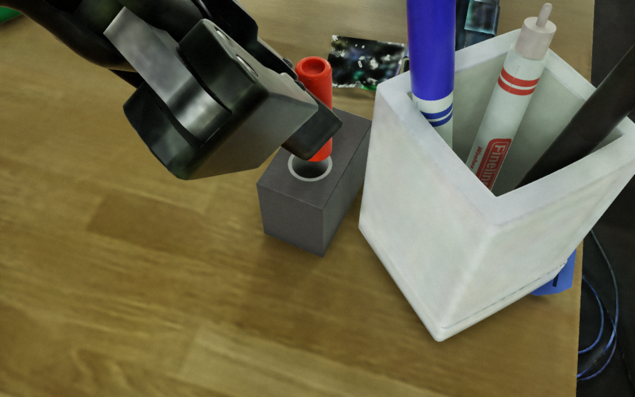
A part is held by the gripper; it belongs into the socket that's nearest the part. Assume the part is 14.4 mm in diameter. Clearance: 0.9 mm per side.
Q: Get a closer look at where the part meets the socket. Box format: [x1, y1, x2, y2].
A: [240, 70, 390, 220]
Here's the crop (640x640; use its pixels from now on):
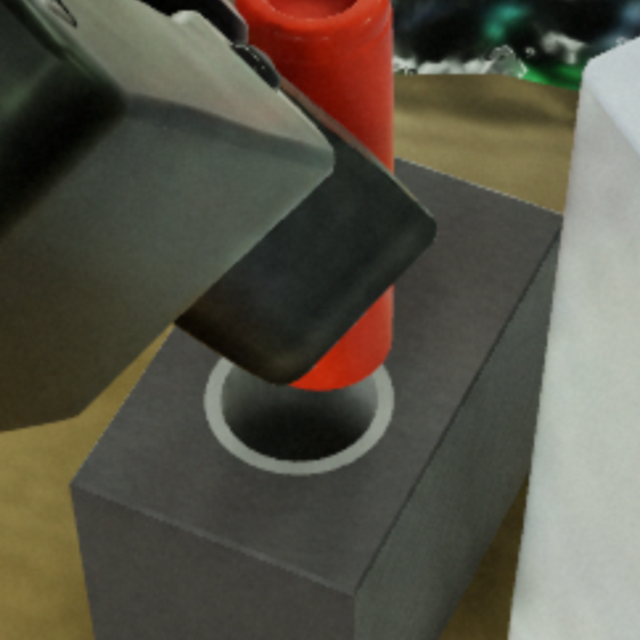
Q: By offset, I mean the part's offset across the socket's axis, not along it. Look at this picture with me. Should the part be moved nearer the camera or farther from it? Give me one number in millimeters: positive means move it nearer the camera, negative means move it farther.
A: +2.9 mm
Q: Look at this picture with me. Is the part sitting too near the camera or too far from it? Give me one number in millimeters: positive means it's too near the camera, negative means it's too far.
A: -2.9 mm
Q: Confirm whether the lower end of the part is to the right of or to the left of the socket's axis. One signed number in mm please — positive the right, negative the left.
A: 2.3
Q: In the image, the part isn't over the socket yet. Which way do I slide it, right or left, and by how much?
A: Left, 2.3 mm
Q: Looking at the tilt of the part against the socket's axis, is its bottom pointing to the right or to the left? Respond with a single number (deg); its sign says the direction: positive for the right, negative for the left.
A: 0
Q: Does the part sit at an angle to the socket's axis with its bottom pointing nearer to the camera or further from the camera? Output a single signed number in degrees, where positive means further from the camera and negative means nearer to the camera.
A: -3
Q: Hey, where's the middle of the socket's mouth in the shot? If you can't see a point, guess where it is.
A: (299, 398)
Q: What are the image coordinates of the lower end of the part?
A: (321, 338)
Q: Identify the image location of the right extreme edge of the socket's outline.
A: (378, 396)
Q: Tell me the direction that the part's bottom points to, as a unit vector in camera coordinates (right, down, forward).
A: [0.01, 0.61, 0.79]
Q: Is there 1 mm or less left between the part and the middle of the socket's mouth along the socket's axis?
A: No
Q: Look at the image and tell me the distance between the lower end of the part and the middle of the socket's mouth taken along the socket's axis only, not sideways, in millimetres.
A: 6.1 mm
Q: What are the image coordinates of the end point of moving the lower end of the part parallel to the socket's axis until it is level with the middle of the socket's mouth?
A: (321, 376)
